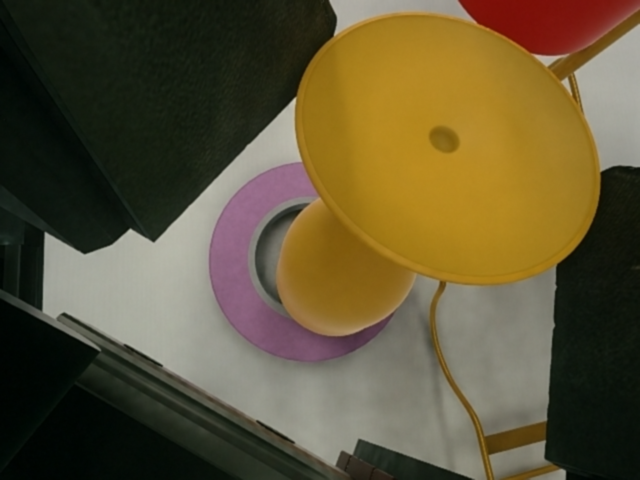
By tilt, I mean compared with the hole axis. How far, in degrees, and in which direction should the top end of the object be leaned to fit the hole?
2° to the left
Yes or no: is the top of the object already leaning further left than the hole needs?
no
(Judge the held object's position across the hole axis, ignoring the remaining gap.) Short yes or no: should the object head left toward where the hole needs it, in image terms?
Yes
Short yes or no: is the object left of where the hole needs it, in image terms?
No
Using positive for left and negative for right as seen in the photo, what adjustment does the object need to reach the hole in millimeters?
+15.6 mm
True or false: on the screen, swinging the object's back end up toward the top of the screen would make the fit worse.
True
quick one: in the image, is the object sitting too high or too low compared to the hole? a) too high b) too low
b
